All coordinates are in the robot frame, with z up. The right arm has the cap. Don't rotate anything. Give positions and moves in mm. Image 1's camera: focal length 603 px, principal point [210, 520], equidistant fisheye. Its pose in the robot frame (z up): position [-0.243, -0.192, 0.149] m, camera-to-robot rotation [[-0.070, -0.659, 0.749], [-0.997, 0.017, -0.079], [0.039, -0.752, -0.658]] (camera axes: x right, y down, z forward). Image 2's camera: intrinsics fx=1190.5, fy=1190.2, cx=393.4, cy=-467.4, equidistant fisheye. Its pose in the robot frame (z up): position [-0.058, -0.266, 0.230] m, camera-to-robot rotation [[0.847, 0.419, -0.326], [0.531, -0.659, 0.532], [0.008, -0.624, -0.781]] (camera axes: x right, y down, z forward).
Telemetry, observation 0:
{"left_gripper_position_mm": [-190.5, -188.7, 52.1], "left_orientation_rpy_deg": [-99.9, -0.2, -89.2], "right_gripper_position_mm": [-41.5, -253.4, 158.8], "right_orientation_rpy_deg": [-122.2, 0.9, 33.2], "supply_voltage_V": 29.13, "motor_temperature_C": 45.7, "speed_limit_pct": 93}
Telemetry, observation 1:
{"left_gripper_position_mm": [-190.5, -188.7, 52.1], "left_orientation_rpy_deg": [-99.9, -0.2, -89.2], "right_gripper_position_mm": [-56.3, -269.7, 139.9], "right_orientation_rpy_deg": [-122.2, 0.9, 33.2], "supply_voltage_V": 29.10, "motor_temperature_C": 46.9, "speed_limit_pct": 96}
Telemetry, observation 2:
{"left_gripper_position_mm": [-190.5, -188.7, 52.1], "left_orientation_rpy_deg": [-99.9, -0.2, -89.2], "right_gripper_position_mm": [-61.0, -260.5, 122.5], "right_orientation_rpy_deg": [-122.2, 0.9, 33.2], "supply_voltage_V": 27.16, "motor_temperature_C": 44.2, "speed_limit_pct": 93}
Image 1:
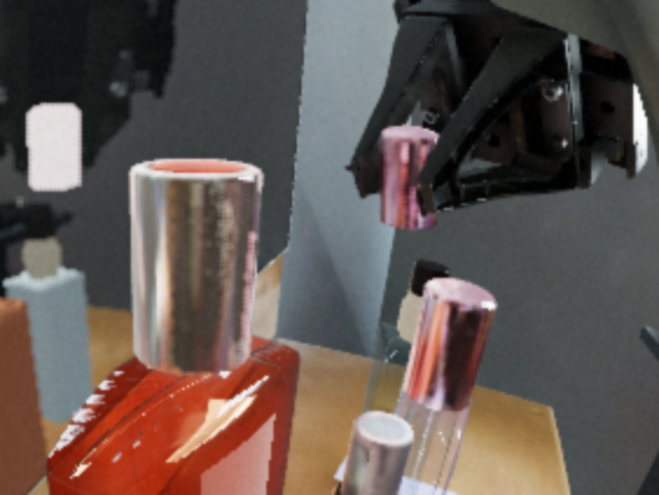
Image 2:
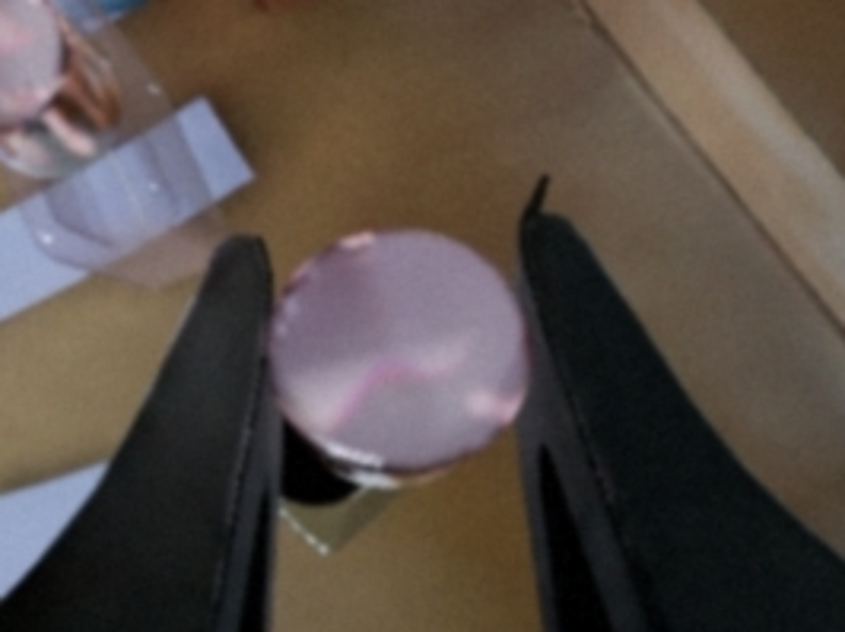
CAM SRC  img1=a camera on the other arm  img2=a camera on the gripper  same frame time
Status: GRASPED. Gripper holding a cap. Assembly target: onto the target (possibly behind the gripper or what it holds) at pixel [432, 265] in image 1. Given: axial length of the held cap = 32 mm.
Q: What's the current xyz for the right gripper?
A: [-61.0, -260.5, 122.5]

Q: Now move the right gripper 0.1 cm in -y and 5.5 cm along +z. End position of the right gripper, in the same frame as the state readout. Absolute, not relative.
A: [-61.0, -261.5, 177.5]

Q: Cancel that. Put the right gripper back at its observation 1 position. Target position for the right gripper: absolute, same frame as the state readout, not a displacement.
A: [-56.3, -269.7, 139.9]
